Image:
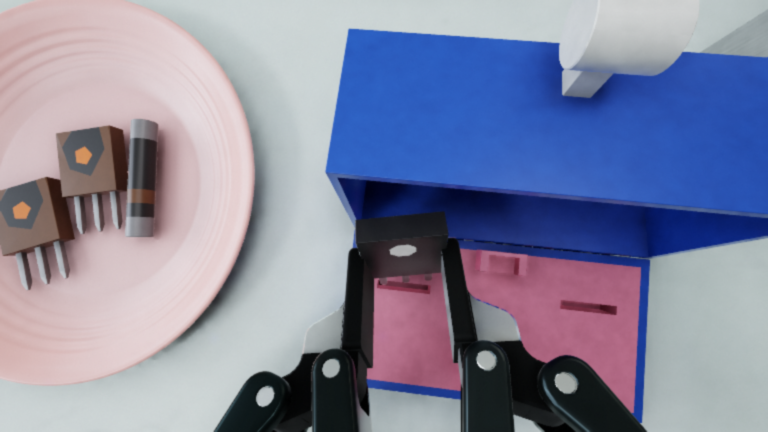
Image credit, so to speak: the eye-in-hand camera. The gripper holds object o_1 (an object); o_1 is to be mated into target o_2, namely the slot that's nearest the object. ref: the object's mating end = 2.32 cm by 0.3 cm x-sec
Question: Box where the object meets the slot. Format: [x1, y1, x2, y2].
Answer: [300, 170, 540, 410]
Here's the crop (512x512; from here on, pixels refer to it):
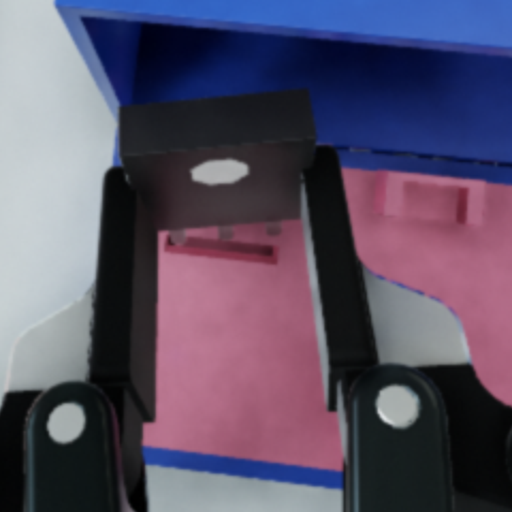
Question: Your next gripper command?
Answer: Tilt the object's tail end 3 deg right and 25 deg down in the image, pivoting on its leading end. Turn it 11 deg clockwise, as seen from its tail end. Shift the object 1 mm left and 3 mm down in the image. Then push it straight in.
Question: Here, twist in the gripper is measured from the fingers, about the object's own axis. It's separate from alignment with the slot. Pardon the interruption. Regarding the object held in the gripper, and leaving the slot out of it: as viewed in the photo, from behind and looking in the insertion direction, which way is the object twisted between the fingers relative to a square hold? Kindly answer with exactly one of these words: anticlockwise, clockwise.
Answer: anticlockwise
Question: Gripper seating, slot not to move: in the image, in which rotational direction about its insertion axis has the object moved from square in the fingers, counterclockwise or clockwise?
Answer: Counterclockwise
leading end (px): (226, 238)
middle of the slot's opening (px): (221, 249)
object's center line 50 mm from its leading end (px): (215, 133)
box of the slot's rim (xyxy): [163, 233, 278, 265]
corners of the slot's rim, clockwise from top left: (165, 233), (278, 245), (277, 265), (163, 252)
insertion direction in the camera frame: [0.05, 0.08, 1.00]
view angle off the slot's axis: 7 deg
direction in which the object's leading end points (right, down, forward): [0.09, 0.50, 0.86]
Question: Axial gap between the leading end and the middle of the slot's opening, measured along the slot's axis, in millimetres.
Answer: Can't tell exactly from nearly end-on: about 0 to 5 mm. A look from the side would help.
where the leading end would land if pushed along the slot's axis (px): (226, 237)
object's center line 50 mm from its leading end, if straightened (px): (231, 277)
